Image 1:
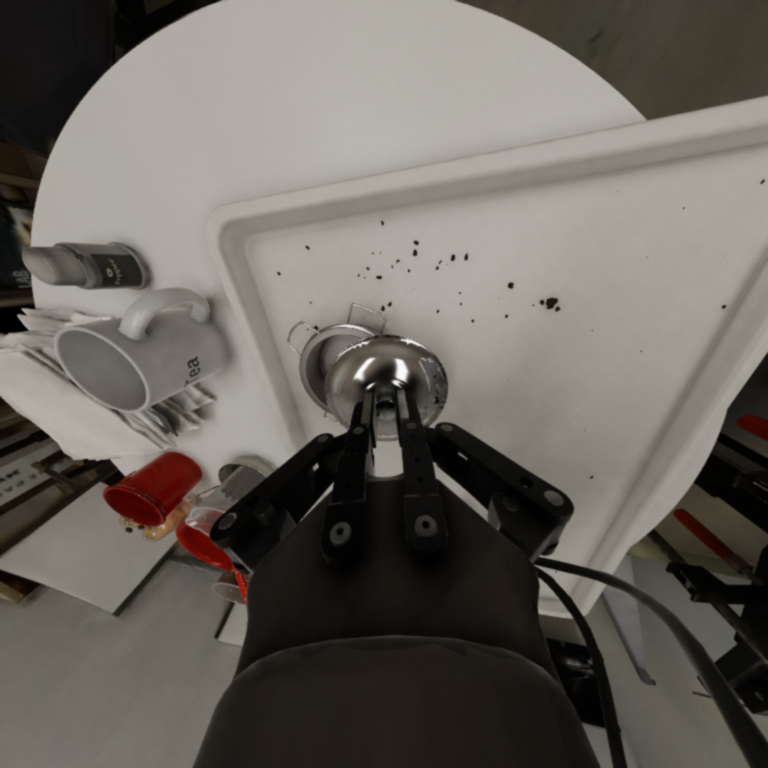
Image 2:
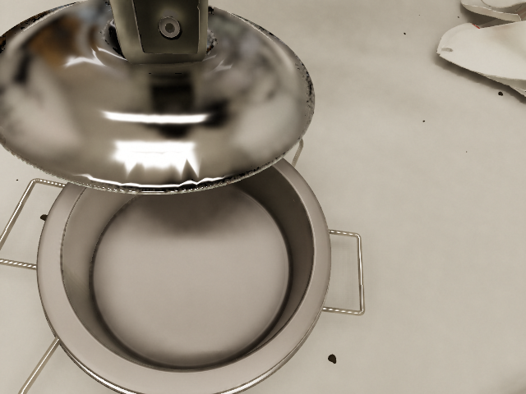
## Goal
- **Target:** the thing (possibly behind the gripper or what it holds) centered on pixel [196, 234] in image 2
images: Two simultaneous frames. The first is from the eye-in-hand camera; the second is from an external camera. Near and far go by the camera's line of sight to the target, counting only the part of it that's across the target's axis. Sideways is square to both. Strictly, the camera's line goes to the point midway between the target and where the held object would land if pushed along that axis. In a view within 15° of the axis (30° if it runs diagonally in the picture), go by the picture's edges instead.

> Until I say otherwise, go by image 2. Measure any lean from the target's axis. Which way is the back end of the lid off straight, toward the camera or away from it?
Away from the camera, by 8°.
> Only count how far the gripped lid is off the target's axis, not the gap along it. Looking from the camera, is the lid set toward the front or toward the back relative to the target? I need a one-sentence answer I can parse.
It is set toward the back.
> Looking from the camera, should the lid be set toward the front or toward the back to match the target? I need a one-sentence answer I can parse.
It should be set toward the front.
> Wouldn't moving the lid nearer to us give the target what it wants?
Yes
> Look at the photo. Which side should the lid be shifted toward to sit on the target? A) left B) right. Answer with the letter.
B
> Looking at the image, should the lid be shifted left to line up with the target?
No
